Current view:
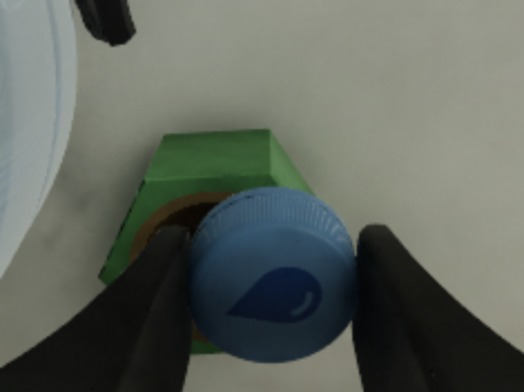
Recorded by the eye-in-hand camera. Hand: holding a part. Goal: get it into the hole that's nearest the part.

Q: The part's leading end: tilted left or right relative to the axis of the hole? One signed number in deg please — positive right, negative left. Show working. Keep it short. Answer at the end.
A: Leading end at (272, 258)
10 mm back along its center line: (273, 288)
If it were straight, that would be at (273, 286)
The difference has a component of 0.8 px right
At about 5.57 px/mm, that's 0.8 / 5.57 = 0.1 mm
Its rear end leans asin(0.1 / 10) = 1° that way, so its leading end points left
Answer: -1
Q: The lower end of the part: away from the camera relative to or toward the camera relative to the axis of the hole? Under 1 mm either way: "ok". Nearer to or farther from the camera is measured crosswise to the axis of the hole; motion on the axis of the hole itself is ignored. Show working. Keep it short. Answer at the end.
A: Leading end at (272, 258), hole at (217, 271)
Gap along the axis ≈ 9.1 mm
Pushed straight in, it lands at (271, 236)
Its miss has a component of 36.4 px toward the camera
Scale that way ≈ 4.17 px/mm
Offset = 36.4 / 4.17 = 8.7 mm
Answer: toward
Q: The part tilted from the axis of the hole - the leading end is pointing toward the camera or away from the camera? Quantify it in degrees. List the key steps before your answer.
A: Leading end at (272, 258)
10 mm back along its center line: (273, 288)
If it were straight, that would be at (273, 286)
The difference has a component of 2.2 px away from the camera
At about 4.77 px/mm, that's 2.2 / 4.77 = 0.5 mm
Its rear end leans asin(0.5 / 10) = 3° that way, so its leading end points toward the camera
Answer: toward, 3°
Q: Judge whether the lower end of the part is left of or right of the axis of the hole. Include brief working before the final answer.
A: Leading end at (272, 258), hole at (217, 271)
Gap along the axis ≈ 9.1 mm
Pushed straight in, it lands at (271, 236)
Its miss has a component of 52.1 px right
Scale that way ≈ 4.78 px/mm
Offset = 52.1 / 4.78 = 10.9 mm
Answer: right
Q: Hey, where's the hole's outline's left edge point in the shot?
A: (140, 268)
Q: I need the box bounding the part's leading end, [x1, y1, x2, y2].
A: [190, 186, 352, 323]
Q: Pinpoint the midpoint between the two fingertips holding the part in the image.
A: (273, 265)
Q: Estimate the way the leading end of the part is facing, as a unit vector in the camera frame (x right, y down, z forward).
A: [-0.06, -0.43, 0.90]
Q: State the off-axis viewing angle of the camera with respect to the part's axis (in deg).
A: 33°
